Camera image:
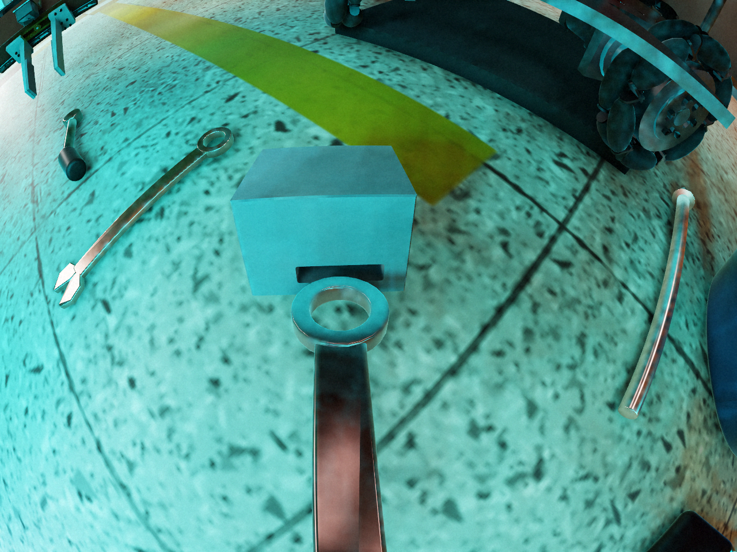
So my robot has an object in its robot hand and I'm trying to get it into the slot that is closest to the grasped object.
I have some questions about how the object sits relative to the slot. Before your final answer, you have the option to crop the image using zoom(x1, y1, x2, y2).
zoom(120, 102, 570, 552)
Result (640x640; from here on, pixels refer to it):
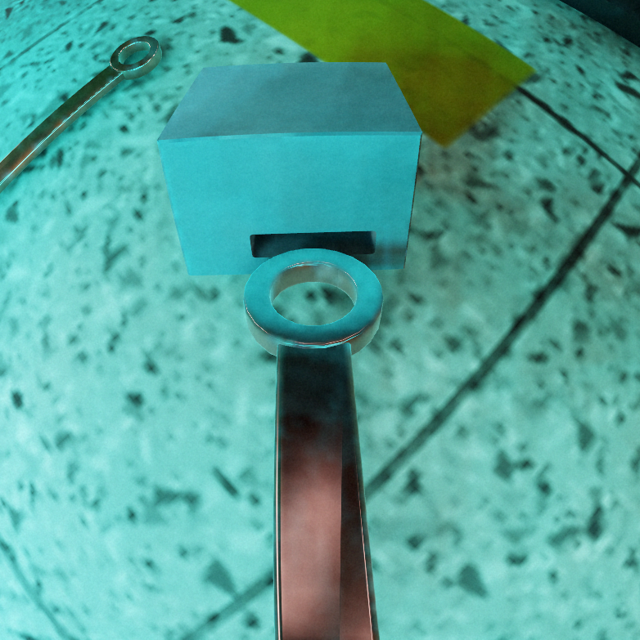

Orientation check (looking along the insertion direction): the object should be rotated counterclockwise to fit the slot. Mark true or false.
True

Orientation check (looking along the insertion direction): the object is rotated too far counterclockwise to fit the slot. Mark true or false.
False

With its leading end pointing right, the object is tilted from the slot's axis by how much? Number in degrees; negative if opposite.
0.8

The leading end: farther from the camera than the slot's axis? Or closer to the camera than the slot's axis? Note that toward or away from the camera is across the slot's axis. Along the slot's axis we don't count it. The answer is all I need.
farther

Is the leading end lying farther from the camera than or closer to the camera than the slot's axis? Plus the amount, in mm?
2 mm farther

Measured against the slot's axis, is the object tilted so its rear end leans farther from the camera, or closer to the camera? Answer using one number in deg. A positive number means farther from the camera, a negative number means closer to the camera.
-0.4
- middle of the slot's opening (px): [313, 244]
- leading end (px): [312, 257]
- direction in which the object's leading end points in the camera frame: [-0.08, -0.63, 0.77]
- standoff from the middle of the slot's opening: 3 mm
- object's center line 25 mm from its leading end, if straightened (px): [315, 332]
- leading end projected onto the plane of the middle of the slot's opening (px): [312, 250]
